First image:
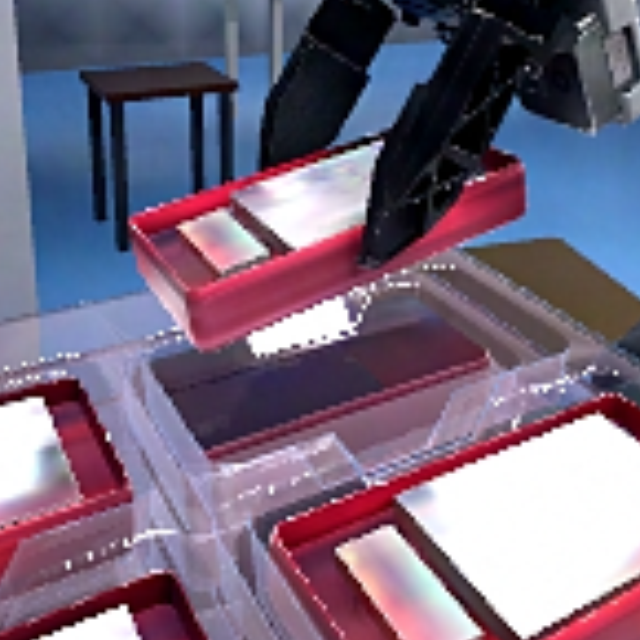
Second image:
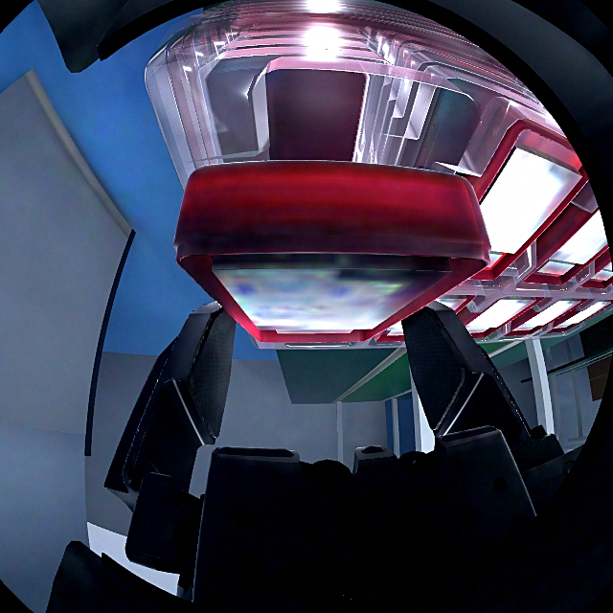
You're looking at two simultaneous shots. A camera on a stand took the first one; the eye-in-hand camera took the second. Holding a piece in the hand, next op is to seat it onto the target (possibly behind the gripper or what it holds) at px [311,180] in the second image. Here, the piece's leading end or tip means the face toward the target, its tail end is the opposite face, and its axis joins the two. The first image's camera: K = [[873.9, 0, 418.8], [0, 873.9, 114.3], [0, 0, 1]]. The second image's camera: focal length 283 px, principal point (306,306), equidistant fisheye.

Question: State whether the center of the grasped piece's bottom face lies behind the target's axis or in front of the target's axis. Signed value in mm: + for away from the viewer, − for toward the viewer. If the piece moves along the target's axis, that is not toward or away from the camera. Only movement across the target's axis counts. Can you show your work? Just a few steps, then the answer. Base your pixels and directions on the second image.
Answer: The second image: leading end at (319,269), target at (311,180)
The first image: leading end at (337,243), target at (332,374)
Let g be the gap along the axis, d the offset away from the second image's camera, and s the offset to the right in the second image
s ≈ 2.1 mm
In the second image it looks 31.6 mm out along the axis: 0.64 g + 0.77 d - 0.01 s = 31.6
In the first image it looks 40.3 mm out along the axis: 0.85 g - 0.28 d - 0.44 s = 40.3
Solving: g = 48.7 mm, d = 0.6 mm
So: +0.6
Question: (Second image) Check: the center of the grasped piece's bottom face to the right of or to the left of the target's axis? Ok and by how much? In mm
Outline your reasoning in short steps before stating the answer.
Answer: Leading end at (319,269), target at (311,180)
Gap along the axis ≈ 48.7 mm
Pushed straight on, it lands at (315,181)
Its miss has a component of 4.5 px to the right
Scale that way ≈ 2.18 px/mm
Offset = 4.5 / 2.18 = 2.1 mm
So: 2.1 mm right
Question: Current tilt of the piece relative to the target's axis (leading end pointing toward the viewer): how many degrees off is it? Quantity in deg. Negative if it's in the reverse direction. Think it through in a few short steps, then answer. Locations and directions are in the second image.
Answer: Leading end at (319,269)
10 mm back along its center line: (320,295)
If it were straight, that would be at (320,294)
The difference has a component of 2.3 px away from the viewer
At about 1.3 px/mm, that's 2.3 / 1.3 = 1.8 mm
Its tail end leans asin(1.8 / 10) = 10° that way, so its leading end points toward the viewer
So: +10
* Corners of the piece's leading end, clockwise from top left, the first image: (137,272), (431,163), (531,215), (202,359)
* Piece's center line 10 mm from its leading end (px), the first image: (333,215)
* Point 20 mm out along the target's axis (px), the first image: (333,321)
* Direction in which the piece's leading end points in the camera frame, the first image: [0.10, 0.93, 0.36]
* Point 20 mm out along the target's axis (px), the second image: (312,211)
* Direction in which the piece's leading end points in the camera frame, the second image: [-0.01, -0.97, 0.25]
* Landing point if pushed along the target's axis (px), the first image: (335,377)
